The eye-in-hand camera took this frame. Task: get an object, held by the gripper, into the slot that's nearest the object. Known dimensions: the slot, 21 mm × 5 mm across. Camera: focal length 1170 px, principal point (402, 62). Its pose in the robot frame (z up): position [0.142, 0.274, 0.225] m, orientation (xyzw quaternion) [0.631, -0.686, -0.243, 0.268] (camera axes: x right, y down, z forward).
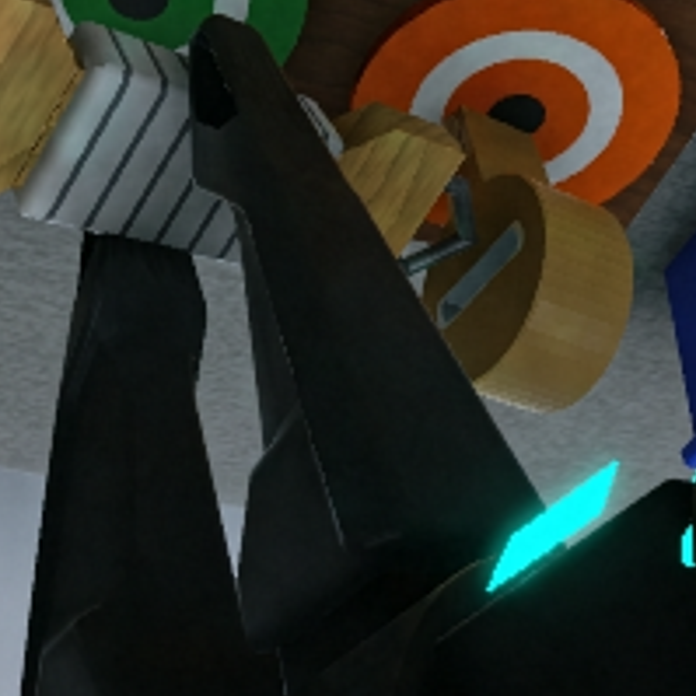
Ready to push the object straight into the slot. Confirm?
No. Swing the object's back end 3° up in the image and 13° away from the camera, pivoting on its leading end. Roll it 16° clockwise, as seen from its back end. Move the object 5.2 mm down in the image and 0.8 mm towards the camera. Then guide it straight in.

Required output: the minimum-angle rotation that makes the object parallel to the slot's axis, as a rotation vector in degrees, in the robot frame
[-9, 7, 7]

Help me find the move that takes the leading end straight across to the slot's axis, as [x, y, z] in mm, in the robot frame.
[-2.5, 1.8, 4.3]

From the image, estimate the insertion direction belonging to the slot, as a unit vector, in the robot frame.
[-0.59, -0.81, 0.00]

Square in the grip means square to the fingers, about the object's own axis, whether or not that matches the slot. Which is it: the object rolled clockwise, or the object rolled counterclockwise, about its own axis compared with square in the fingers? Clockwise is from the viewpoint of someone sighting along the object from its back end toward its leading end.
counterclockwise

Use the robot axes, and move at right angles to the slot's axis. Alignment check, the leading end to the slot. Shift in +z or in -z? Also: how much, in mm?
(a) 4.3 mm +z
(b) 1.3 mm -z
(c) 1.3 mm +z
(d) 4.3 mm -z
a
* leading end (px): (475, 240)
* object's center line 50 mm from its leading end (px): (213, 163)
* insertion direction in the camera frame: [0.84, 0.36, 0.40]
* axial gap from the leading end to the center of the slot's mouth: 2.3 mm
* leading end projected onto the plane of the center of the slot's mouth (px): (486, 244)
